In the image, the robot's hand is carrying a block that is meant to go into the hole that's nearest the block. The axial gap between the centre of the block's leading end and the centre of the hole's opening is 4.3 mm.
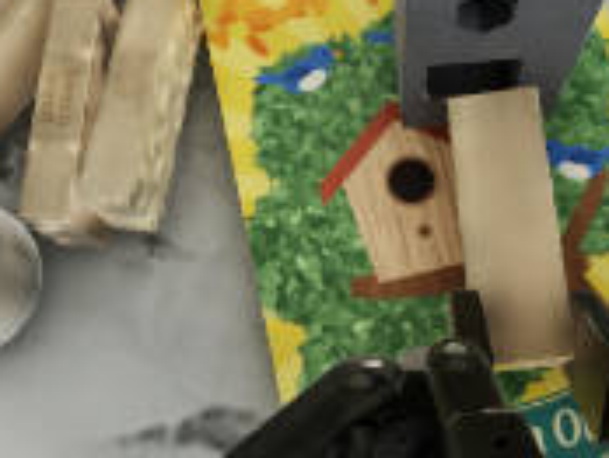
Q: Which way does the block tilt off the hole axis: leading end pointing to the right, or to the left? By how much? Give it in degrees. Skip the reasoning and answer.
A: 0°
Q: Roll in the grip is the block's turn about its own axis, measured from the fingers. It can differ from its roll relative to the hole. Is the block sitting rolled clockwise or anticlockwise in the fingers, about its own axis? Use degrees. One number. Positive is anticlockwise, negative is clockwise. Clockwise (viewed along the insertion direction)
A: 8
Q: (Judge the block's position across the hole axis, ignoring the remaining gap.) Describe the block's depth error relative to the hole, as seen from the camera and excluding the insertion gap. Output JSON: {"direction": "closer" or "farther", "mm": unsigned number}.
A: {"direction": "farther", "mm": 8.5}
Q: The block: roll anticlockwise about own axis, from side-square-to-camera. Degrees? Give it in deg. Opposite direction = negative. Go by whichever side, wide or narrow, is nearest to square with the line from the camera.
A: -4
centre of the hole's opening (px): (472, 78)
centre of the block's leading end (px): (491, 104)
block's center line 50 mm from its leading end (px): (514, 273)
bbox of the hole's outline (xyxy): [424, 57, 524, 97]
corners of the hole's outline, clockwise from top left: (427, 65), (524, 57), (514, 90), (424, 97)
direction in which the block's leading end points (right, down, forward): [-0.09, -0.96, 0.26]
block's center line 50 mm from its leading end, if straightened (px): (516, 274)
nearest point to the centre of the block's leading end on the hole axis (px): (474, 92)
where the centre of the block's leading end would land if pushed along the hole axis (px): (489, 91)
